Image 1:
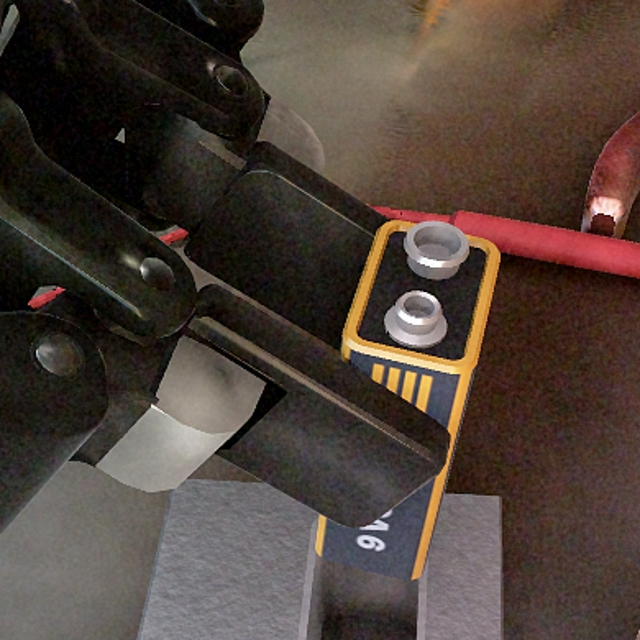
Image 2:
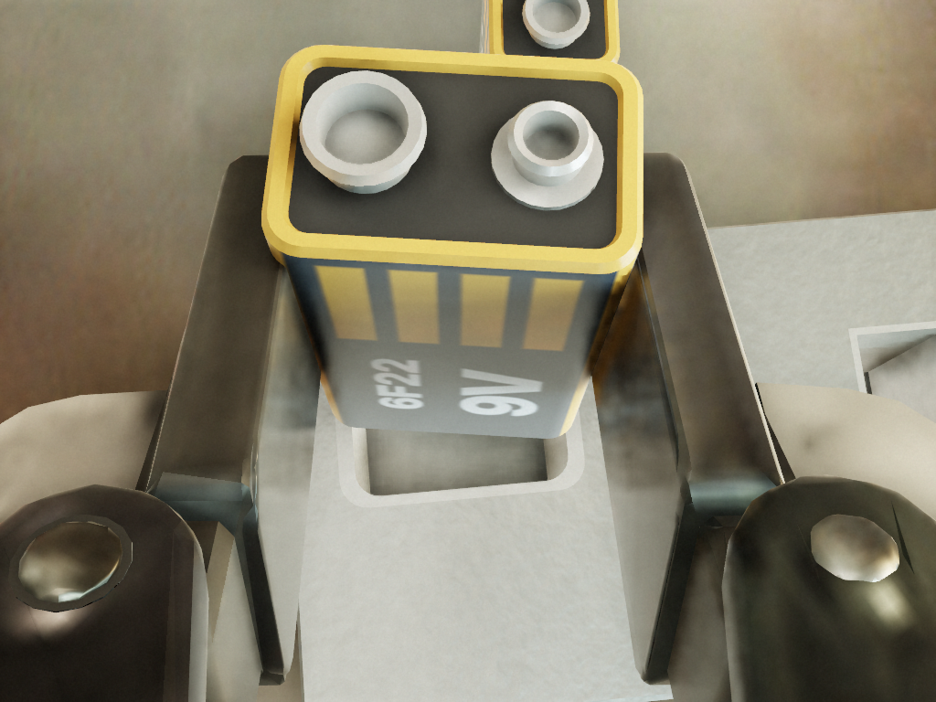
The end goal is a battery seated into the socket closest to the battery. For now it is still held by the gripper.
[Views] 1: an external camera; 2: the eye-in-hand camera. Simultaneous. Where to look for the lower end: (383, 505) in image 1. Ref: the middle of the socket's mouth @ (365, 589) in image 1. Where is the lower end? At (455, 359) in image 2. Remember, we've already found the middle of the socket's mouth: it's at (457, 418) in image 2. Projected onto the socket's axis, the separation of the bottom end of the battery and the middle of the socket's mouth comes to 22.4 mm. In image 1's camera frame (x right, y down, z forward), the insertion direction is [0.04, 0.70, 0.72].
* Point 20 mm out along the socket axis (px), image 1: (365, 515)
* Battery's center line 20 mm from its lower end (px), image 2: (455, 288)
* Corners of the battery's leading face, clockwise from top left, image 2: (342, 281), (577, 294), (574, 442), (327, 427)
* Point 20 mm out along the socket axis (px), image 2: (459, 388)
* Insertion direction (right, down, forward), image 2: [-0.02, 0.22, 0.97]
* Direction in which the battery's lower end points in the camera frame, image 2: [-0.01, 0.33, 0.94]
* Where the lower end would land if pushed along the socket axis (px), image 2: (454, 397)
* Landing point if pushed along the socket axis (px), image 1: (381, 589)
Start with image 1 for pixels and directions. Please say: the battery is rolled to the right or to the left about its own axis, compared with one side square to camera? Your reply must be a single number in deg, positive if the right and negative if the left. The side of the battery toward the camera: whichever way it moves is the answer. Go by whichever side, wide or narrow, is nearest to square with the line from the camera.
-3
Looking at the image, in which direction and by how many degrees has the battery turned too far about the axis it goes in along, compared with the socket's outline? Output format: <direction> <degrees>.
clockwise 9
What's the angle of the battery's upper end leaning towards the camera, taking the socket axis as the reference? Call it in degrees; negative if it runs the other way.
1
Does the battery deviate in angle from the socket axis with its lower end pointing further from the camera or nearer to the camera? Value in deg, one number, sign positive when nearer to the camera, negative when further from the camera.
-1
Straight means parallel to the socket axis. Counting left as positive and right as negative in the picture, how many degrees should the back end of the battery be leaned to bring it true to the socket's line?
6°
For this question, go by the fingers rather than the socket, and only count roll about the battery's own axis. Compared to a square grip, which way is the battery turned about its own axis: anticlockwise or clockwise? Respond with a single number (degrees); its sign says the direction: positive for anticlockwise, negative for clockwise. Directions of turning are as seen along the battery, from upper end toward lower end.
-4
